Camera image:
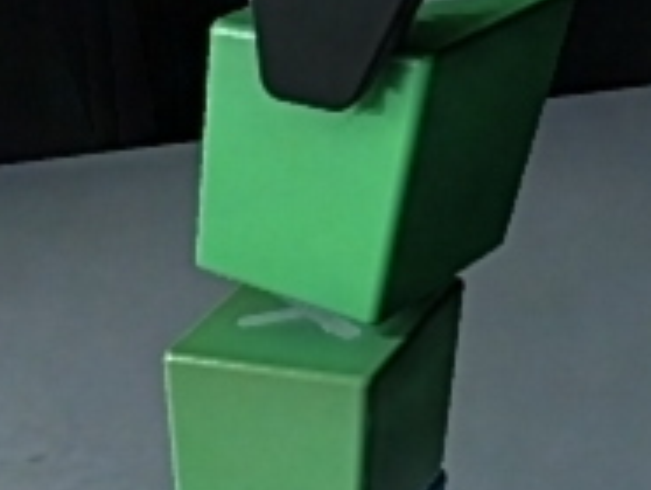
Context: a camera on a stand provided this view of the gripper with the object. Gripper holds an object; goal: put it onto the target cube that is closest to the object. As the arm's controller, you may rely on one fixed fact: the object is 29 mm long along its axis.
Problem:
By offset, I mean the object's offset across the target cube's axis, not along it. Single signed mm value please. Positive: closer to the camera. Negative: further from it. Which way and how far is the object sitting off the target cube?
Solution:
-10
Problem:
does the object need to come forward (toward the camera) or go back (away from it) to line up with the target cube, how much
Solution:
forward, 10 mm
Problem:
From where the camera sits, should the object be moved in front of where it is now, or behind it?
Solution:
in front
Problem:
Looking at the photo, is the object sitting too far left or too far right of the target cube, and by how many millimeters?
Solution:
Too far right, 4 mm
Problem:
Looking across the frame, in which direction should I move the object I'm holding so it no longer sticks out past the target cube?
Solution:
To the left.
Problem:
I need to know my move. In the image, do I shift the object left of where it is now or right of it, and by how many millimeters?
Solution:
Left of it, 4 mm
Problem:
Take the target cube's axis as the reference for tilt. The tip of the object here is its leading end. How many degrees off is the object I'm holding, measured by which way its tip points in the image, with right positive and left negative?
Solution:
-7°
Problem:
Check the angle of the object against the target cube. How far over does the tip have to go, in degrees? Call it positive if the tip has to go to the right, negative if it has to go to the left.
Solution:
+7°
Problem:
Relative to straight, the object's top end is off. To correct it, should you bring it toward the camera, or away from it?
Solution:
away
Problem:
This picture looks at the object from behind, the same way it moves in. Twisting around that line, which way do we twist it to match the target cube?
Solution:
Counterclockwise.
